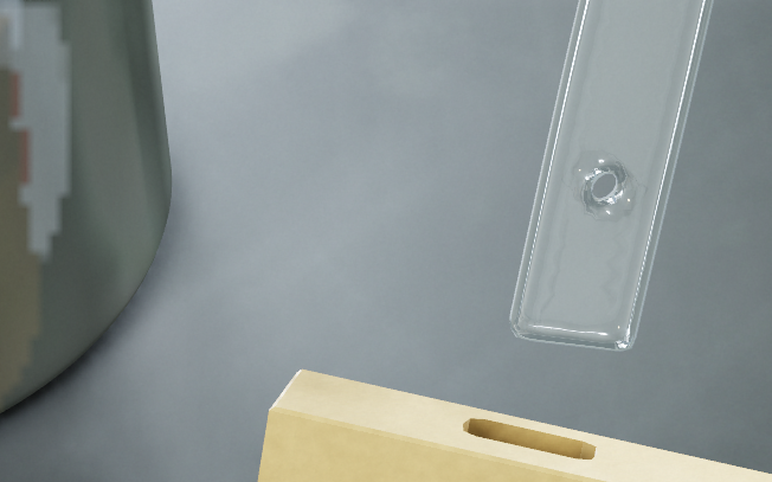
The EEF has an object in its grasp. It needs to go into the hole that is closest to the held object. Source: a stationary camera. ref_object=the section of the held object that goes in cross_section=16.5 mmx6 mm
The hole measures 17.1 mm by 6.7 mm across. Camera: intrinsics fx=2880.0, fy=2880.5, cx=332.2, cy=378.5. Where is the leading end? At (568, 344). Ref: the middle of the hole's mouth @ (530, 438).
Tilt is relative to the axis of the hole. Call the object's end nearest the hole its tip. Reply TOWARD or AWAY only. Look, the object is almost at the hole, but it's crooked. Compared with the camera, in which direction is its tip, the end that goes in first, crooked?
TOWARD
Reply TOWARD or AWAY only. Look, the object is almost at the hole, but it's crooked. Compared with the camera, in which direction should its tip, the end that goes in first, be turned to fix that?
AWAY
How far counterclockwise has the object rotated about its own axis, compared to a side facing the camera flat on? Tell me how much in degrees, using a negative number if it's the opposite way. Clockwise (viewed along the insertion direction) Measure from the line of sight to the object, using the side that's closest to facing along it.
19
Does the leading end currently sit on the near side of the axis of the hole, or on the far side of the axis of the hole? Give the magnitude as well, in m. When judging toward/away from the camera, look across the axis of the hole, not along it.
far side, 0.0006 m
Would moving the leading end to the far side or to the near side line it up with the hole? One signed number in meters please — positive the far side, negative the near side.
-0.0006
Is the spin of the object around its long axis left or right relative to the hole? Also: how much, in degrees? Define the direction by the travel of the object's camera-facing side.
right, 23 degrees
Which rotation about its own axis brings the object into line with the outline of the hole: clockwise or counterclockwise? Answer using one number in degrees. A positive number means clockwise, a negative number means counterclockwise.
23
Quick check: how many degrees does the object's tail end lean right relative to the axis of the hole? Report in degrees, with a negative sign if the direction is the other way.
0
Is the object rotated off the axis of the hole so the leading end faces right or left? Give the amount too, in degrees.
0 degrees
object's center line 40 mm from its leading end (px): (634, 24)
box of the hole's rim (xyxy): [462, 418, 597, 459]
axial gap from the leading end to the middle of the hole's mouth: 0.0129 m
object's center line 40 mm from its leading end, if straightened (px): (631, 28)
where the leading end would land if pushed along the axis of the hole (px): (549, 441)
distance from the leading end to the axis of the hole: 0.0025 m
